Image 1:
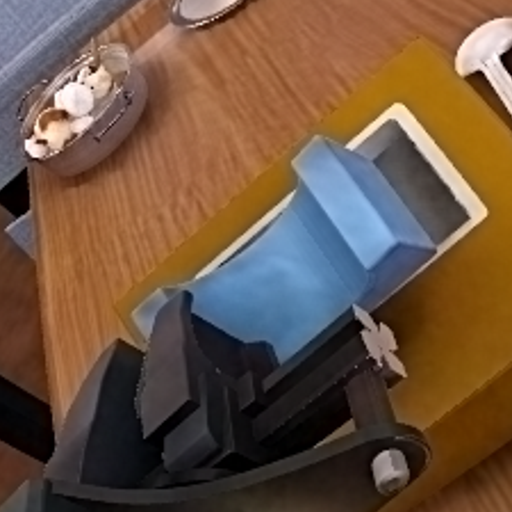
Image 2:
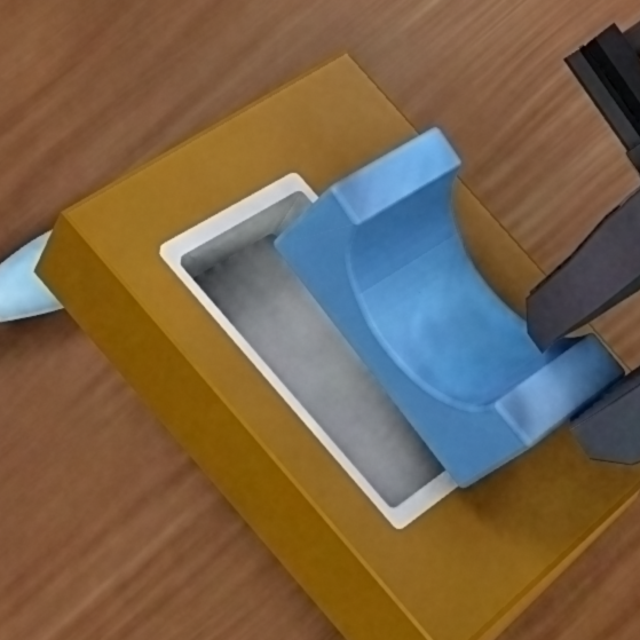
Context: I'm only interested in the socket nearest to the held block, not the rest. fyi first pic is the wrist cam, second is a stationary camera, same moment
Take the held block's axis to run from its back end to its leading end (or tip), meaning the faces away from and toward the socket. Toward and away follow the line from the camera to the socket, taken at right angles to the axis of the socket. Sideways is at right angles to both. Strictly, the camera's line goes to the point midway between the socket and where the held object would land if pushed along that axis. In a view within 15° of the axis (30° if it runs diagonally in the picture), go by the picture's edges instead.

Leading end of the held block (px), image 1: (311, 285)
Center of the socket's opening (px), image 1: (334, 247)
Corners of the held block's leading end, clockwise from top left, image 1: (194, 317), (369, 157), (443, 248), (255, 406)
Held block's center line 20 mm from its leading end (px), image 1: (277, 285)
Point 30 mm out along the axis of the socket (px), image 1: (301, 232)
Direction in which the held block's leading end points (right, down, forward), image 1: [0.44, 0.07, 0.89]
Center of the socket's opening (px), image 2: (344, 343)
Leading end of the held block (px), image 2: (415, 333)
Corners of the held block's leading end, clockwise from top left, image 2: (270, 244), (371, 179), (555, 418), (463, 495)
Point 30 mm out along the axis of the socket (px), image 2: (397, 273)
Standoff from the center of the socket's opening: 11.9 mm
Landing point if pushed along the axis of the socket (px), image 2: (394, 359)
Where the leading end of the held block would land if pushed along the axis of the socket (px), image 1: (324, 288)
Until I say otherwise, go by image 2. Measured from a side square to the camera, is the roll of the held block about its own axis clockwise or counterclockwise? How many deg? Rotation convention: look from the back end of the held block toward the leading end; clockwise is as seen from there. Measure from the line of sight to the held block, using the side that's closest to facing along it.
3 degrees clockwise
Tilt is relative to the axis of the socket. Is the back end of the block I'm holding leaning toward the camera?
Yes.
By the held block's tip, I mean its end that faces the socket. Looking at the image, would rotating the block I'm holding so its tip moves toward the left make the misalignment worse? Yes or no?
Yes
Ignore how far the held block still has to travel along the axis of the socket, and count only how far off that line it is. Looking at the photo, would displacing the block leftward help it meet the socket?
Yes
